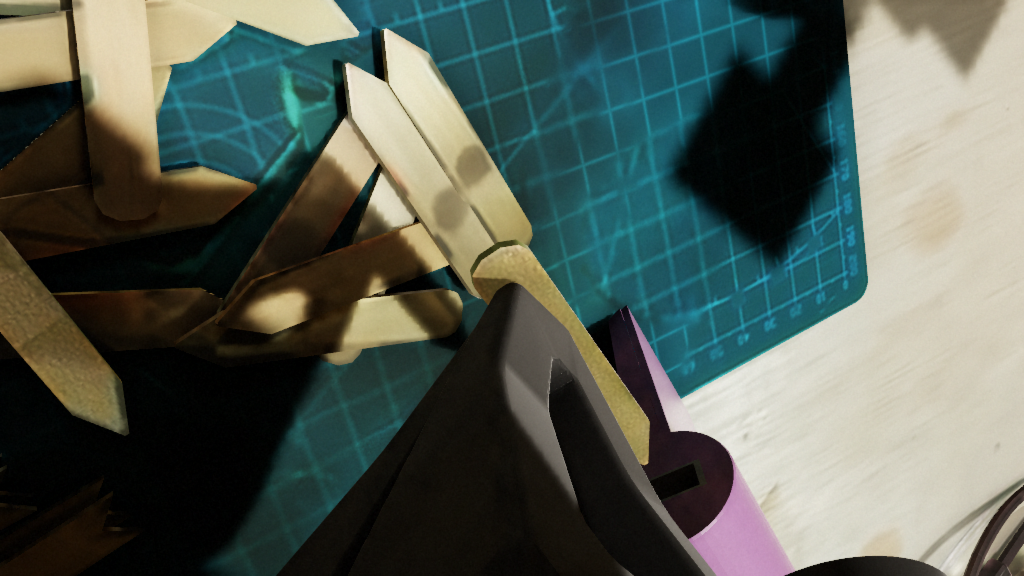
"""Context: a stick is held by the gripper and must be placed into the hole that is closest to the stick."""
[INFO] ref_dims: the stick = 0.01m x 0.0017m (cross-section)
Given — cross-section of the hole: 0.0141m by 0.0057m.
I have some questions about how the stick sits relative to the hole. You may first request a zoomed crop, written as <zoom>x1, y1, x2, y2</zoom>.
<zoom>590, 400, 760, 570</zoom>
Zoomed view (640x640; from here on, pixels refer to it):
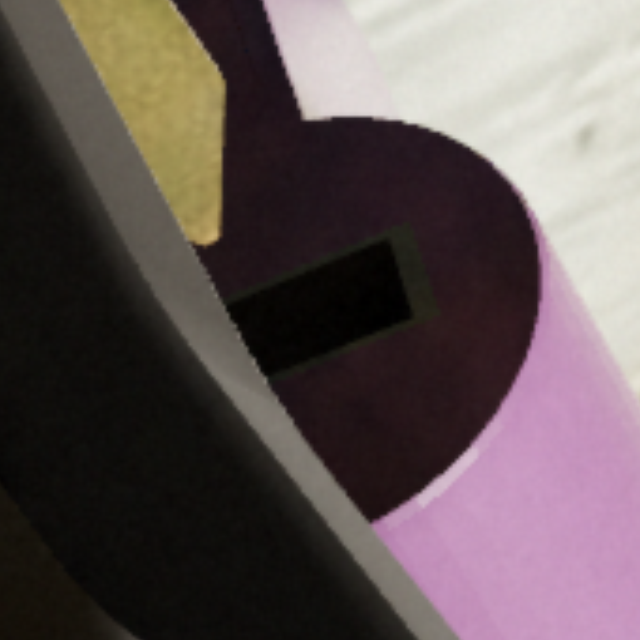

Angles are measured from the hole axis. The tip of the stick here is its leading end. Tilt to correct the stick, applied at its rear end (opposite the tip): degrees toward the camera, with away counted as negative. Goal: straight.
-7°

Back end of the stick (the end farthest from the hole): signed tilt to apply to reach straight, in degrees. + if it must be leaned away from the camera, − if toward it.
7°

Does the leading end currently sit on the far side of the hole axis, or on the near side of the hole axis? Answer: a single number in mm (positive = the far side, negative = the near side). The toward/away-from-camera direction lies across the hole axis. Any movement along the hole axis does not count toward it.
-2.1

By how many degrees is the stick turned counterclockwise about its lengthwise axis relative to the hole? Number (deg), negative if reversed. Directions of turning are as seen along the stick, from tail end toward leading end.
11
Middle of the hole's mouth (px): [274, 329]
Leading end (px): [205, 229]
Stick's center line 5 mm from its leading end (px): [164, 173]
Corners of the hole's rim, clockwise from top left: [141, 340], [388, 237], [413, 317], [158, 421]
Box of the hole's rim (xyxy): [141, 237, 413, 421]
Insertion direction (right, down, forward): [0.48, 0.74, 0.47]
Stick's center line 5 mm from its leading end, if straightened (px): [163, 163]
